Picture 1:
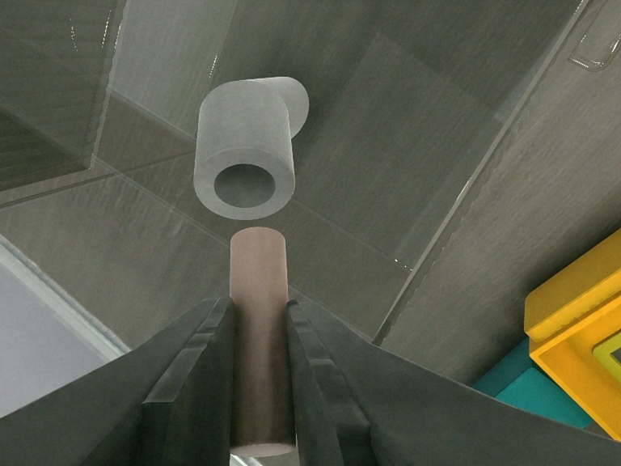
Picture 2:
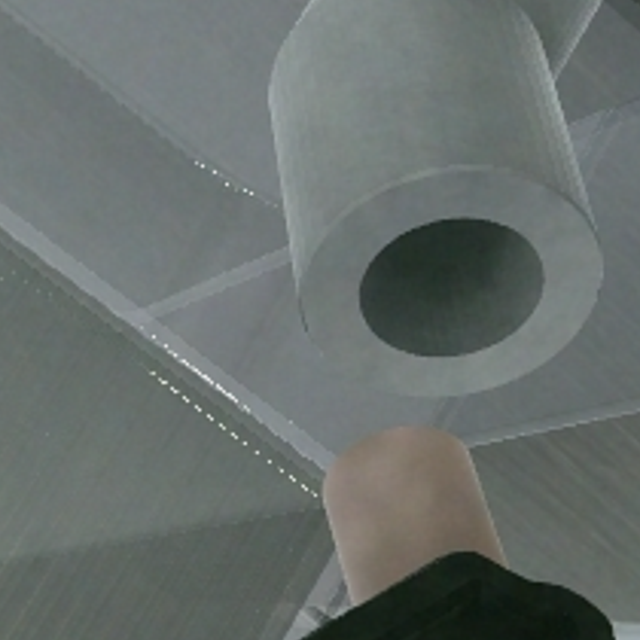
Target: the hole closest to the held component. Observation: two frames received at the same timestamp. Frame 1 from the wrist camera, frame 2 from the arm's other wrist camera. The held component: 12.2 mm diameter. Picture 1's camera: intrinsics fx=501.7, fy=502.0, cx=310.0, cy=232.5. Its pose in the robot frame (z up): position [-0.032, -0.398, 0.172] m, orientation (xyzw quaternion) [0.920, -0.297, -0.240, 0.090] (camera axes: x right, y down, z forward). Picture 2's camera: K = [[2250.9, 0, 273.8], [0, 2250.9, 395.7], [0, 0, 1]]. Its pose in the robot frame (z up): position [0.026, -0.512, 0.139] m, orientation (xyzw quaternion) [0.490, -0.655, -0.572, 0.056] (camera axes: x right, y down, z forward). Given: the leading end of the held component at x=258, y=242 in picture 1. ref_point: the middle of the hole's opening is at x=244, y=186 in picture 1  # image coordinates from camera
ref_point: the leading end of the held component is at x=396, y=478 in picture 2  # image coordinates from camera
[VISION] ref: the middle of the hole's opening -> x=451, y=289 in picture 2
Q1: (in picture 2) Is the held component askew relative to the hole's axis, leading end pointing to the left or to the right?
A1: Left

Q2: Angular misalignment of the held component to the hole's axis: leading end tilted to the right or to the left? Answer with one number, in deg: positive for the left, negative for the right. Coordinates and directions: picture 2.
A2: 6

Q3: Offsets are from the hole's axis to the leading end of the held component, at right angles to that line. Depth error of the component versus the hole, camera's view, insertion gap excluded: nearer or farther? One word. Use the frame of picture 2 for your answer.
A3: nearer
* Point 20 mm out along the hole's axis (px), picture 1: x=245, y=242
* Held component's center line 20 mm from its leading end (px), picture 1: x=259, y=324
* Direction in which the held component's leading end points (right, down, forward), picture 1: [-0.07, -0.83, 0.56]
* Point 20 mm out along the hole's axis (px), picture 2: x=486, y=447
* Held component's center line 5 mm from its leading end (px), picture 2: x=411, y=525
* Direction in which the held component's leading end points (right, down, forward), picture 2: [-0.19, -0.72, 0.67]
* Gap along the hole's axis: 28.6 mm
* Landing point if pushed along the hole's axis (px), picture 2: x=355, y=244
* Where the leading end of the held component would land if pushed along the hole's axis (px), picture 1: x=255, y=158
